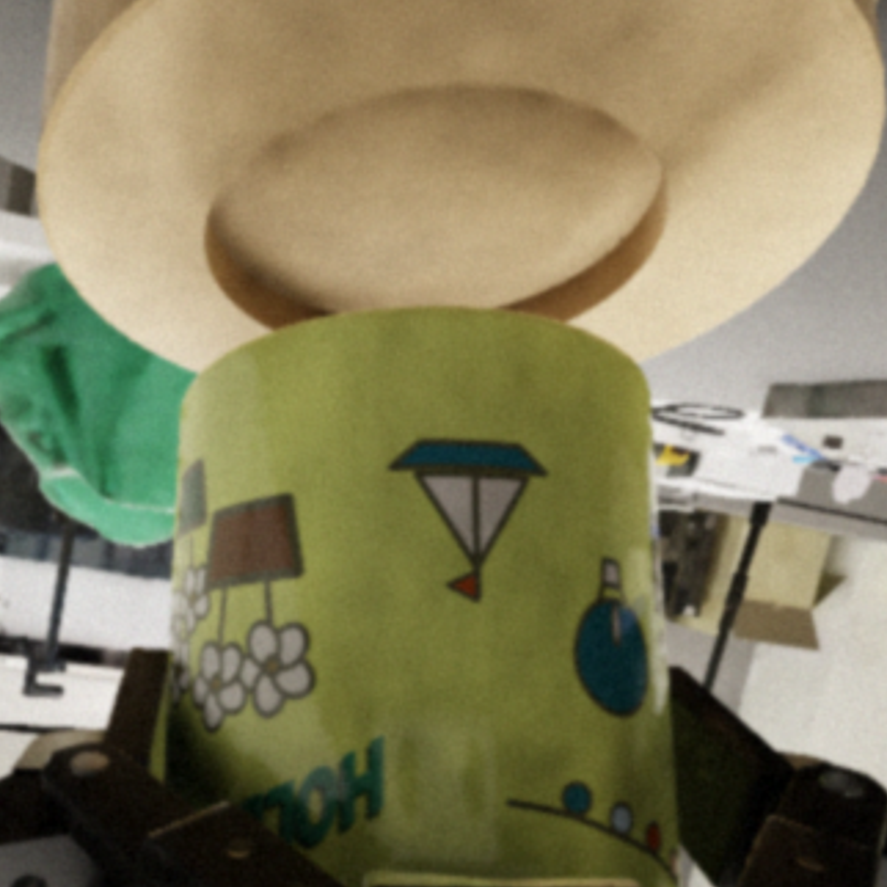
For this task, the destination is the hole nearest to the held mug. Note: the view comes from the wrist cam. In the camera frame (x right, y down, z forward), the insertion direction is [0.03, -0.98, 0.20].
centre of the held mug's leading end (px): x=405, y=414
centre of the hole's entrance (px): x=425, y=253
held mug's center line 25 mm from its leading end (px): x=406, y=543
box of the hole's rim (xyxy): [205, 83, 668, 357]
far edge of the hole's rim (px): x=424, y=357
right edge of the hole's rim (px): x=661, y=236
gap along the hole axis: 32.9 mm
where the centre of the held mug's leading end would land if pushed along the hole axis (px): x=404, y=256
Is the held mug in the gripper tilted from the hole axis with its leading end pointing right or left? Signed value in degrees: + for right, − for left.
0
